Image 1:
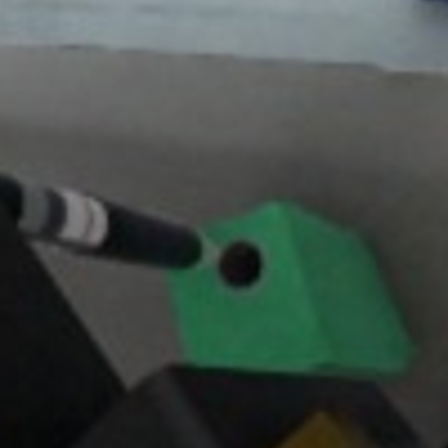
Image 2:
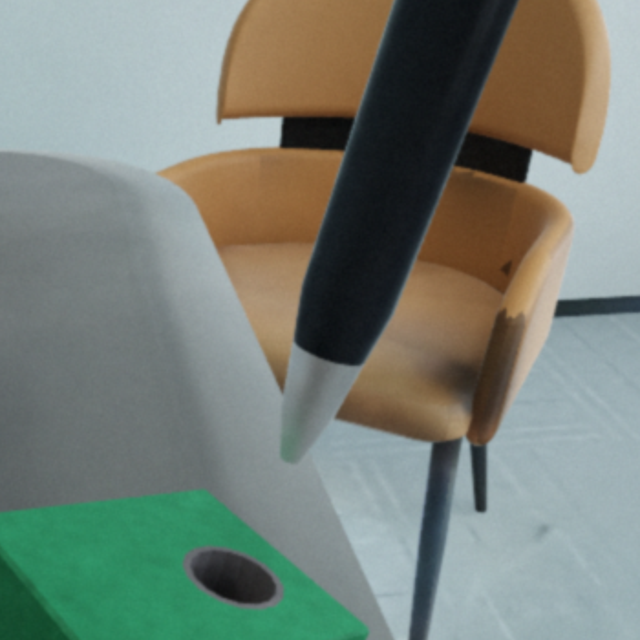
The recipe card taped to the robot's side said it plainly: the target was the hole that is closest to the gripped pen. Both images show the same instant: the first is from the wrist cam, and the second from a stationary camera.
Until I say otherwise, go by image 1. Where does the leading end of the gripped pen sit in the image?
(215, 256)
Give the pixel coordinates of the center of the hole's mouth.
(240, 264)
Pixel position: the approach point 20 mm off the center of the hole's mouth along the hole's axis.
(201, 253)
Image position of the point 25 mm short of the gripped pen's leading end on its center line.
(160, 243)
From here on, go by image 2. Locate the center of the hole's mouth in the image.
(233, 576)
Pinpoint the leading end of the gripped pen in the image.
(289, 459)
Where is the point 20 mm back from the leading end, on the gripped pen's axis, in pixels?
(347, 298)
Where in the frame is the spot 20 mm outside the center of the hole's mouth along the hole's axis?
(285, 441)
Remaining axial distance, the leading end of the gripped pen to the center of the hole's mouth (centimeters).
1.93 cm
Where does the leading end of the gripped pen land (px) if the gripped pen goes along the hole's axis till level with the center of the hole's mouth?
(238, 591)
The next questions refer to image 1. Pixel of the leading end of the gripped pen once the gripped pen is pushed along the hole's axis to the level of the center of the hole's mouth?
(252, 267)
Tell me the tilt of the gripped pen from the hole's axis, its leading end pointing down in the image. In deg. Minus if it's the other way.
-2
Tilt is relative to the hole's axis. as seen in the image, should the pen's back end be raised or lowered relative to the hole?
it should be raised.
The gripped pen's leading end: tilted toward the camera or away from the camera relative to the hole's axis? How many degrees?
1° away
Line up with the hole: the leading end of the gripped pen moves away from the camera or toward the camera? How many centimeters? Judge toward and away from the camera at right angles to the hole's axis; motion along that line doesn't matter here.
0.33 cm away
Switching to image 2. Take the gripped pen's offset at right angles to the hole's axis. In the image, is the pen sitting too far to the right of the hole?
Yes
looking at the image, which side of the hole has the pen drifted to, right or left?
right
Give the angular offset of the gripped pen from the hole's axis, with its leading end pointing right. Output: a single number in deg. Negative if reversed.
1
